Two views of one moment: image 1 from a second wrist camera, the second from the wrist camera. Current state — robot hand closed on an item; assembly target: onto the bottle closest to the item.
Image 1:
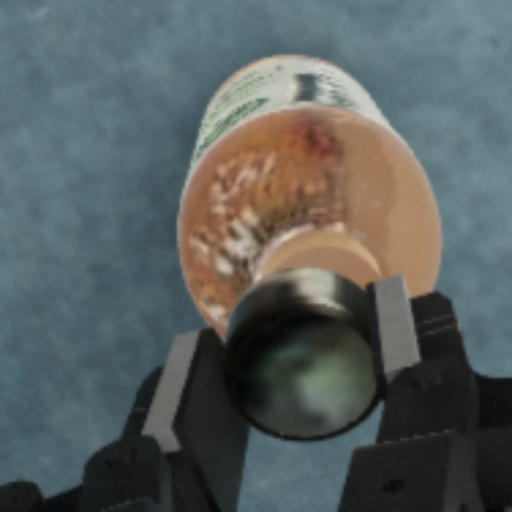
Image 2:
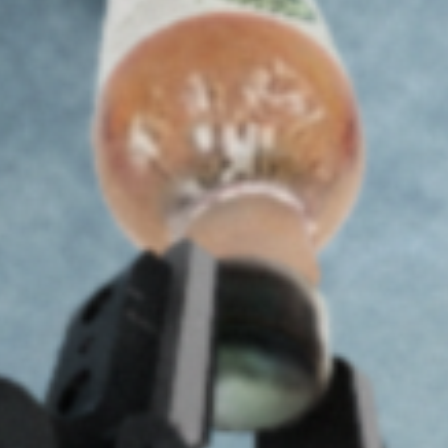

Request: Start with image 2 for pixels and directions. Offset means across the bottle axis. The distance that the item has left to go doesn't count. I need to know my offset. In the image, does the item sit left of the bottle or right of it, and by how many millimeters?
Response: Left of it, 3 mm

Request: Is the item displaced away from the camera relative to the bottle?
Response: No

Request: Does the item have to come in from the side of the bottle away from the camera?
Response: No

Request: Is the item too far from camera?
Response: No

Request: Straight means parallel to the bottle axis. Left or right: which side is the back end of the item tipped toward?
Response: Left
